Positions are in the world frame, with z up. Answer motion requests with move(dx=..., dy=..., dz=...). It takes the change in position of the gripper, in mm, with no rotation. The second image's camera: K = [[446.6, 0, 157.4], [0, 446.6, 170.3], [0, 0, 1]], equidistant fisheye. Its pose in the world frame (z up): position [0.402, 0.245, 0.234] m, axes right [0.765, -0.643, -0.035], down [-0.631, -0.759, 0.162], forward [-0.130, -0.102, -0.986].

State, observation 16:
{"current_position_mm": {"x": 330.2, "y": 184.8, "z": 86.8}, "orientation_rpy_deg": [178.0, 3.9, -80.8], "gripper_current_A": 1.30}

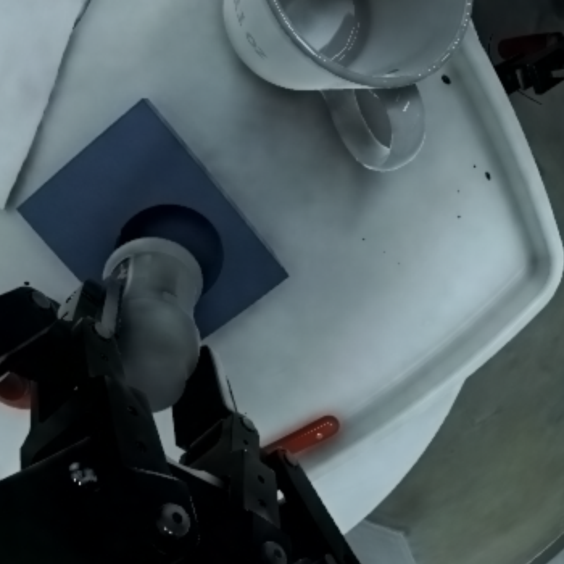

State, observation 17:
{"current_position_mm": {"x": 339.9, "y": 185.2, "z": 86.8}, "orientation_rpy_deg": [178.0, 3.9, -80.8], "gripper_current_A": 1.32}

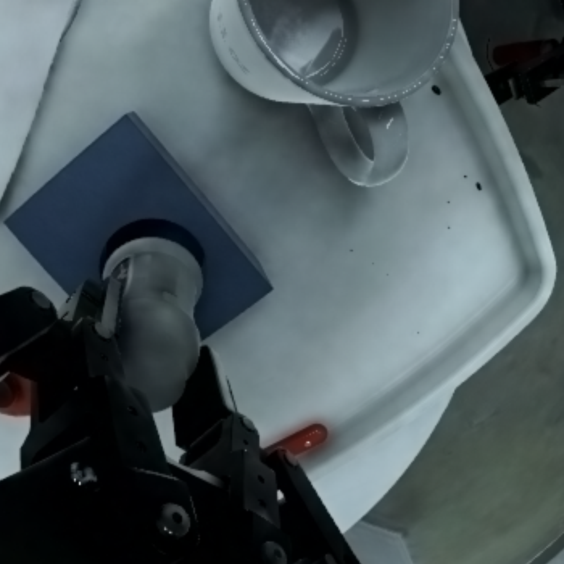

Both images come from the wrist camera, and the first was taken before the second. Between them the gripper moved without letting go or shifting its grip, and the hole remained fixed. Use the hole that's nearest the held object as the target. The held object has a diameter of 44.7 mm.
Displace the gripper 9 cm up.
move(dx=0.0, dy=0.0, dz=90.0)
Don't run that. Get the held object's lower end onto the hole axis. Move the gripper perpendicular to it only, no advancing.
move(dx=2.3, dy=2.8, dz=0.0)
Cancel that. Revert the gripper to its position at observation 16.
move(dx=-9.7, dy=-0.4, dz=0.0)
